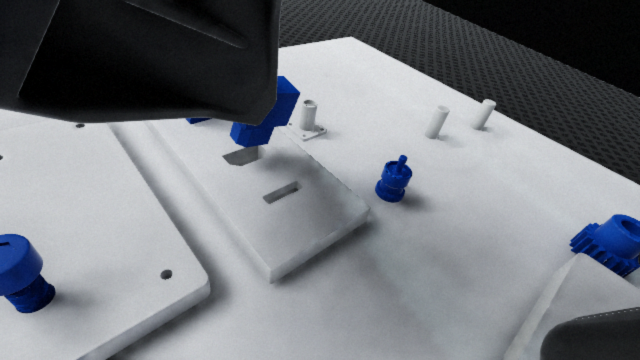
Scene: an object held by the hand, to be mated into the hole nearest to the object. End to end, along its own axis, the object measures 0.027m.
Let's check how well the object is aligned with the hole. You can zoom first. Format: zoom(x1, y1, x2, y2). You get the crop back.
zoom(210, 120, 310, 220)
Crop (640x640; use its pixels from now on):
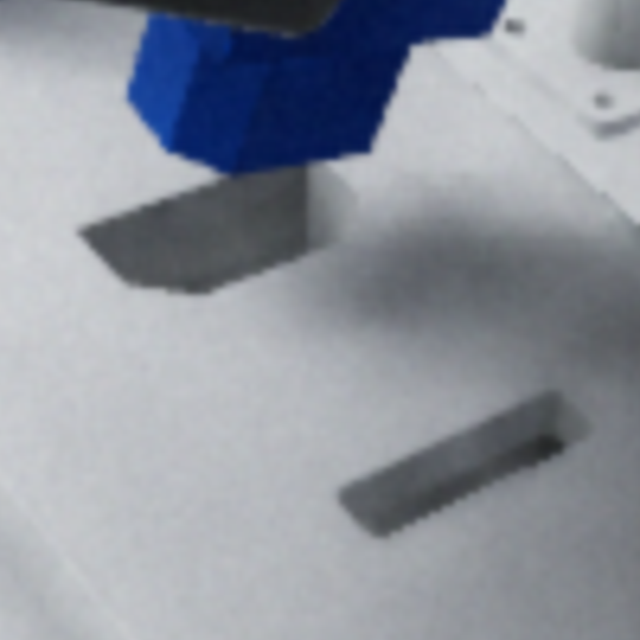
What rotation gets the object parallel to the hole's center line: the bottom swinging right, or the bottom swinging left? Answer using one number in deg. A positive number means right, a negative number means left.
15
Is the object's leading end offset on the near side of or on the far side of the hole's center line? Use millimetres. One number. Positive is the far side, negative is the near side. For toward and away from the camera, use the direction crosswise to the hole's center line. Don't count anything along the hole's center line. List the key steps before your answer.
Bottom at (268, 123), hole at (236, 225)
Gap along the axis ≈ 9.1 mm
Pushed straight in, it lands at (267, 230)
Its miss has a component of 5.1 px to the near side
Scale that way ≈ 9.11 px/mm
Offset = 5.1 / 9.11 = 0.6 mm
So: -0.6
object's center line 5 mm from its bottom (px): (289, 64)
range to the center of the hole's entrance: 14.5 cm
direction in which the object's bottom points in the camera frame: [-0.40, 0.69, 0.60]
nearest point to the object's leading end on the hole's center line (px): (235, 117)
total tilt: 15°
